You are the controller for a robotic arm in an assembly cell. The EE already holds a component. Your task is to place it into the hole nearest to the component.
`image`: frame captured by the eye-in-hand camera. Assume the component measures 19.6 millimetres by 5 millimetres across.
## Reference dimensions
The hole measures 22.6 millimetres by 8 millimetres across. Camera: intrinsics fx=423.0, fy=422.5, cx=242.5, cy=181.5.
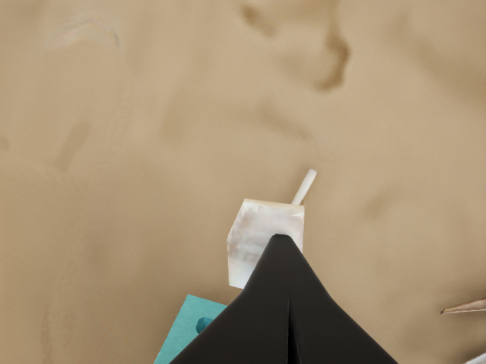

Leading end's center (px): (253,288)
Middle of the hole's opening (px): (231,333)
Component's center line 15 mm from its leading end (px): (266,242)
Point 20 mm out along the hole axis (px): (244,282)
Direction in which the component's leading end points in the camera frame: [-0.20, 0.88, 0.44]
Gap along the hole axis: 27 mm
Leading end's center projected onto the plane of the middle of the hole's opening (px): (233,361)
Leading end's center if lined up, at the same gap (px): (249,264)
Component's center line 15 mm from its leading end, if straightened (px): (266,241)
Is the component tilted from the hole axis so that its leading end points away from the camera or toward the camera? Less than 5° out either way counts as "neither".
neither
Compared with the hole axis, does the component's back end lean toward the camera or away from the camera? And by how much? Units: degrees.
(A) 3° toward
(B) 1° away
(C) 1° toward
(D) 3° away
A
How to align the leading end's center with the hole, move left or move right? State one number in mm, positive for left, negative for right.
+3
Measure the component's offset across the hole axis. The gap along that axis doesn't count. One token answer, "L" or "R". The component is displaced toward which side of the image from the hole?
R
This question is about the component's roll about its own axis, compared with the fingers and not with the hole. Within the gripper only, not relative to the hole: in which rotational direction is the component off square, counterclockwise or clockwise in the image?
Clockwise
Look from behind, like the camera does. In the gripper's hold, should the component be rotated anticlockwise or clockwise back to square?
It should be rotated anticlockwise by 3 degrees.
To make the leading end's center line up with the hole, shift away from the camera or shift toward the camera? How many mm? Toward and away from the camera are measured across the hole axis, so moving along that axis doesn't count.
11 mm away
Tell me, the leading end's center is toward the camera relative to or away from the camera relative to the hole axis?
Toward
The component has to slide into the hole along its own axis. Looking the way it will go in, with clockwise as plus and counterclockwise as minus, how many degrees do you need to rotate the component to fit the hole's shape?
+4°
